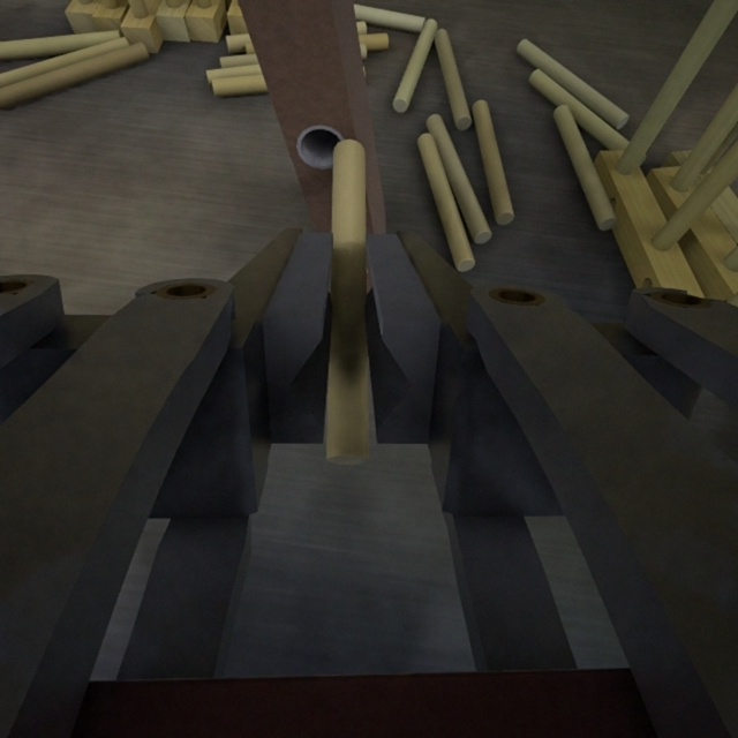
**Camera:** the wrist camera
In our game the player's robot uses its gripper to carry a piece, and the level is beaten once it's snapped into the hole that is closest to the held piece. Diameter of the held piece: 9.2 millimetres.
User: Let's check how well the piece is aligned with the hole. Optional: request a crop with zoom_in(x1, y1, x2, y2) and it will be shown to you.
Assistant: zoom_in(290, 90, 440, 240)
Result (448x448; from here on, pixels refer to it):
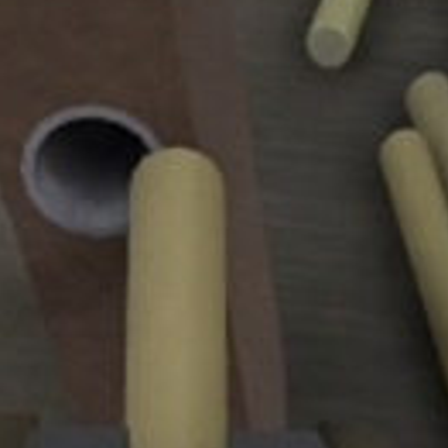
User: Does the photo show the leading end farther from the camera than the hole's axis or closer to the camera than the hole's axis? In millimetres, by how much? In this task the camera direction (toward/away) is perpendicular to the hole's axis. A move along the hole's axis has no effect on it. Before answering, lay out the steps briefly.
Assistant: Leading end at [177, 184], hole at [95, 174]
Gap along the axis ≈ 2.0 mm
Pushed straight in, it lands at [177, 171]
Its miss has a component of 9.0 px closer to the camera
Scale that way ≈ 8.71 px/mm
Offset = 9.0 / 8.71 = 1.0 mm
=> Closer, 1.0 mm
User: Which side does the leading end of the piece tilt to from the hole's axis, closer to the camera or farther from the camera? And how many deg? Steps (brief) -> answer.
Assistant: Leading end at [177, 184]
30 mm back along its center line: [176, 424]
If it were straight, that would be at [174, 407]
The difference has a component of 17.1 px farther from the camera
At about 8.01 px/mm, that's 17.1 / 8.01 = 2.1 mm
Its back end leans asin(2.1 / 30) = 4° that way, so its leading end points closer to the camera
=> Closer, 4°
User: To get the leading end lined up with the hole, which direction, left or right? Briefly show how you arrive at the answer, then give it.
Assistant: Leading end at [177, 184], hole at [95, 174]
Gap along the axis ≈ 2.0 mm
Pushed straight in, it lands at [177, 171]
Its miss has a component of 81.6 px right
Scale that way ≈ 9.89 px/mm
Offset = 81.6 / 9.89 = 8.3 mm
=> Left
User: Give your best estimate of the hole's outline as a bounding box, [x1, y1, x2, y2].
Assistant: [33, 116, 157, 226]
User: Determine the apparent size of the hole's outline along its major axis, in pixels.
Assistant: 128 px
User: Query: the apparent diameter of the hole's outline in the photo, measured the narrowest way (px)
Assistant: 109 px
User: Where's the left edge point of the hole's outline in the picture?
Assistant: [32, 169]
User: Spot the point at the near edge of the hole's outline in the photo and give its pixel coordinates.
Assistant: [96, 115]
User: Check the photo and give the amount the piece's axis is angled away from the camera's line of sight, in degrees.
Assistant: 42°
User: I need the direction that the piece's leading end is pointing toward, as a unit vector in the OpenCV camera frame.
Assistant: [-0.01, -0.92, 0.40]
